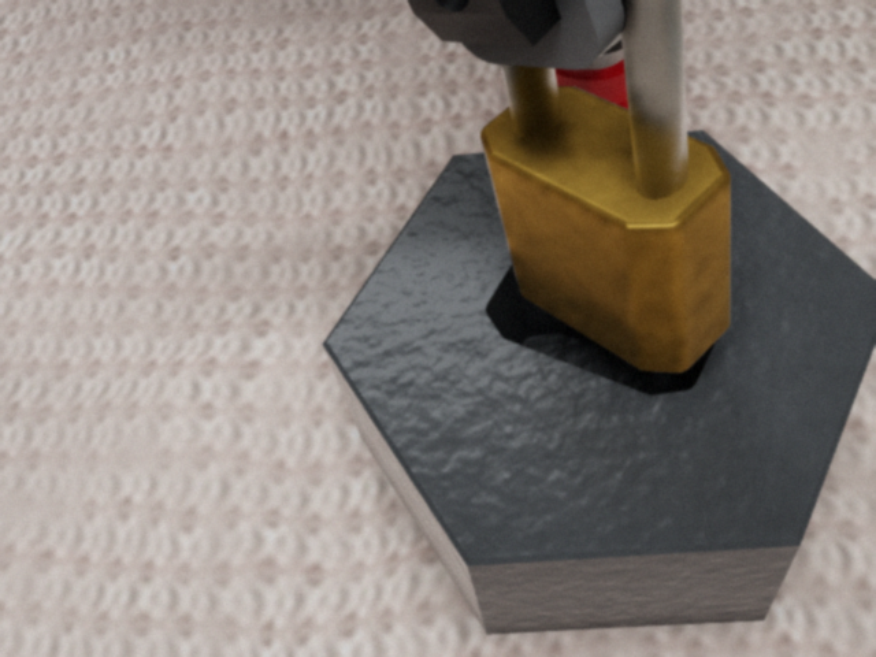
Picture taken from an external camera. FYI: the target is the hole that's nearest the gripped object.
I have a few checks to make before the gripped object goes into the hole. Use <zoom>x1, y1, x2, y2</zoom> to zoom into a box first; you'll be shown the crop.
<zoom>346, 0, 876, 530</zoom>
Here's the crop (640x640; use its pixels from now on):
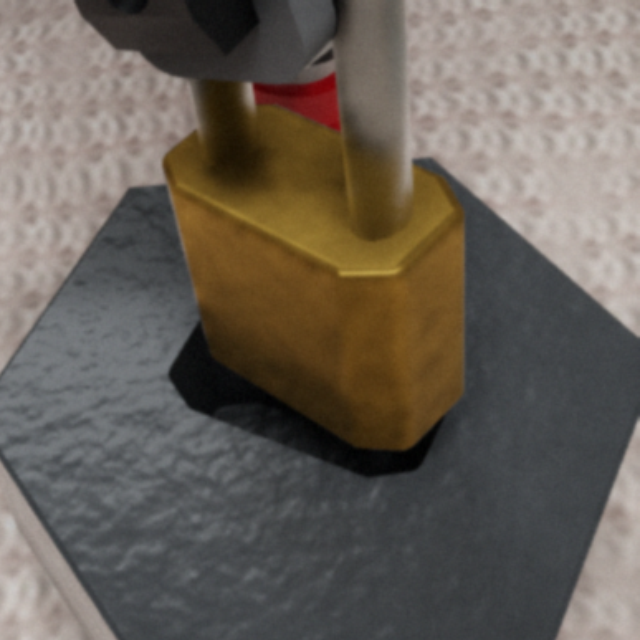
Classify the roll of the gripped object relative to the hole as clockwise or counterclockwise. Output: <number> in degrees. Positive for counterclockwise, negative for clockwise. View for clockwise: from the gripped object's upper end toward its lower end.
-17
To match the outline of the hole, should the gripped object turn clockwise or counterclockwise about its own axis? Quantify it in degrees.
Counterclockwise, 17°
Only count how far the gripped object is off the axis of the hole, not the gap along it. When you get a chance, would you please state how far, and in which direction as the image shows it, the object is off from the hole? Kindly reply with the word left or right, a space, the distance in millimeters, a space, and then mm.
right 3 mm
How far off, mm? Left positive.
-3 mm
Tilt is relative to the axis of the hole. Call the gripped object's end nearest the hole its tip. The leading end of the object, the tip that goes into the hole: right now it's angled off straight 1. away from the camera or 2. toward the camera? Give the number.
2
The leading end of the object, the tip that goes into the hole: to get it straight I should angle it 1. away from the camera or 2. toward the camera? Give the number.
1
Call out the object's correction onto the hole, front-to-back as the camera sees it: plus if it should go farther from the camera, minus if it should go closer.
+1 mm
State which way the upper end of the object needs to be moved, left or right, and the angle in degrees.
Right, 6 degrees
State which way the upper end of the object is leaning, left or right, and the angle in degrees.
Left, 6 degrees
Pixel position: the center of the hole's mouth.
[306, 385]
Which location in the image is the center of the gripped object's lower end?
[327, 360]
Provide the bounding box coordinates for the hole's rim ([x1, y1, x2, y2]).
[169, 303, 451, 476]
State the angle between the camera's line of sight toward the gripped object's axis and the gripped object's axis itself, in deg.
40°
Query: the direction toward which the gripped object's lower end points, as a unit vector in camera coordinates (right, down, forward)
[0.22, 0.62, 0.75]
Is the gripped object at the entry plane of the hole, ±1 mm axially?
No
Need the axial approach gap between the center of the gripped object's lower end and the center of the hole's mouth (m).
0.008 m
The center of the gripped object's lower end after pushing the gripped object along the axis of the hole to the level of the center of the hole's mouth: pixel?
[325, 394]
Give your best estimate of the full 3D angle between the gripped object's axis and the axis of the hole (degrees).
8°
